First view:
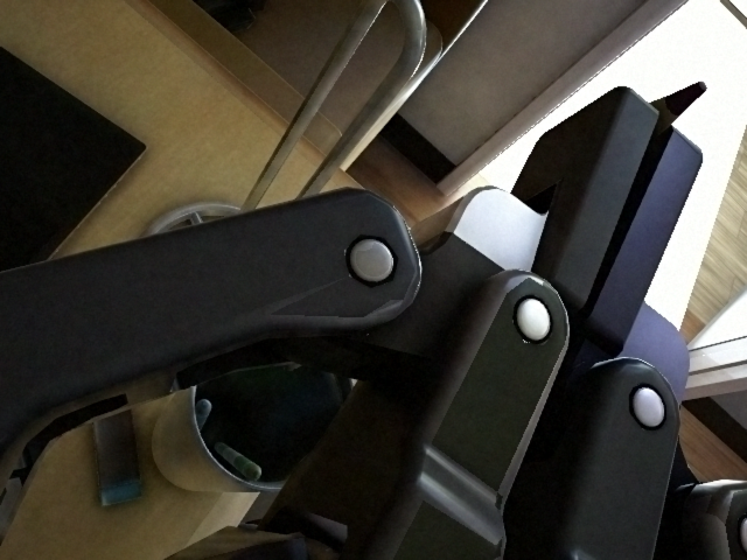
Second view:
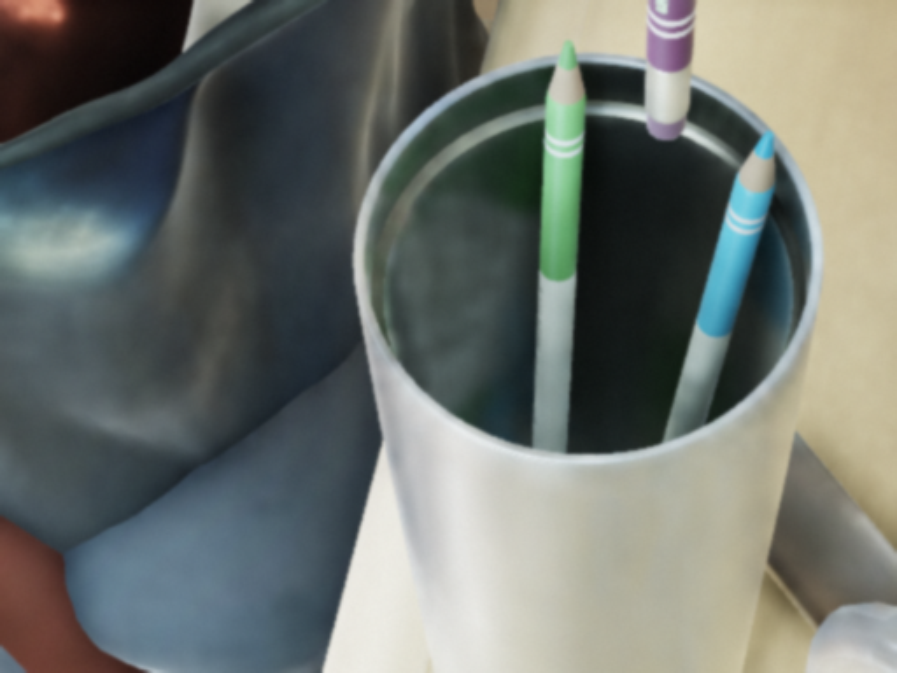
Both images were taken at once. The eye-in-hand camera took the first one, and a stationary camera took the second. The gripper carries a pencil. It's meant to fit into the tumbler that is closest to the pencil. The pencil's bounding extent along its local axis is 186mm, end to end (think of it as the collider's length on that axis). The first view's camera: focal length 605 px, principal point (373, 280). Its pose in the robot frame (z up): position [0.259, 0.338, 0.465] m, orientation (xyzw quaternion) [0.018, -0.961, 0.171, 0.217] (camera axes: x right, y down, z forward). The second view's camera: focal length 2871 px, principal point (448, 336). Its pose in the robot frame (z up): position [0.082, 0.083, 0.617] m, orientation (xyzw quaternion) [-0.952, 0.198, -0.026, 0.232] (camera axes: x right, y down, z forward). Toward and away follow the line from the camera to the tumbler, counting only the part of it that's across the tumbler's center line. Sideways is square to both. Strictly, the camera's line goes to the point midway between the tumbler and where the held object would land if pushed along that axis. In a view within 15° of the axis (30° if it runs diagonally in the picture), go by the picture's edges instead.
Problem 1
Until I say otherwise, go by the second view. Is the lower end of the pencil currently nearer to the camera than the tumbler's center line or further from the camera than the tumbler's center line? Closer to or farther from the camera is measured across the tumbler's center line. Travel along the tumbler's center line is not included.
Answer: Nearer

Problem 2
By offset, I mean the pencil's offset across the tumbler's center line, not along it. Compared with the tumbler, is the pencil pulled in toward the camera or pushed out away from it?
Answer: Pulled in

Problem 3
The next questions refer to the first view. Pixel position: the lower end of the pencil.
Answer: (288, 363)

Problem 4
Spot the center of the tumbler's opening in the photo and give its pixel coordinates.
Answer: (278, 400)

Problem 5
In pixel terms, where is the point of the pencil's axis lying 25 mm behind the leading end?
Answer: (309, 349)

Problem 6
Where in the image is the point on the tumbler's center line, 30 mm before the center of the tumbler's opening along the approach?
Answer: (299, 389)

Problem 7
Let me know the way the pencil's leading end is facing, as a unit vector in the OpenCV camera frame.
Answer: [-0.42, 0.32, 0.85]

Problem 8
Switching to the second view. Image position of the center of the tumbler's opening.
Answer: (587, 250)

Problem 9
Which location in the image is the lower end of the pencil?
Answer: (665, 126)

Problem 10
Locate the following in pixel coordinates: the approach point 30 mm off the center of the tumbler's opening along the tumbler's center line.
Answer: (587, 159)

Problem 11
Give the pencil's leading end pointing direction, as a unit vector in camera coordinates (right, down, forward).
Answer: [0.04, 0.45, 0.89]

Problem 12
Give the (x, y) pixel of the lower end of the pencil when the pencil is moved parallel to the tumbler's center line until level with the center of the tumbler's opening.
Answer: (659, 265)

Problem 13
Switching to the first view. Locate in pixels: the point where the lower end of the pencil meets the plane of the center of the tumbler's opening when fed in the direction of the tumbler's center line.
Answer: (258, 383)

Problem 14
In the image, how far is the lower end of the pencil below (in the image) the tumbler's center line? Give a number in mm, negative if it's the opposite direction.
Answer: -12

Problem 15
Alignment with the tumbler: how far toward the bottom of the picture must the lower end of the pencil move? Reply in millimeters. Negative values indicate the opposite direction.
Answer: 12
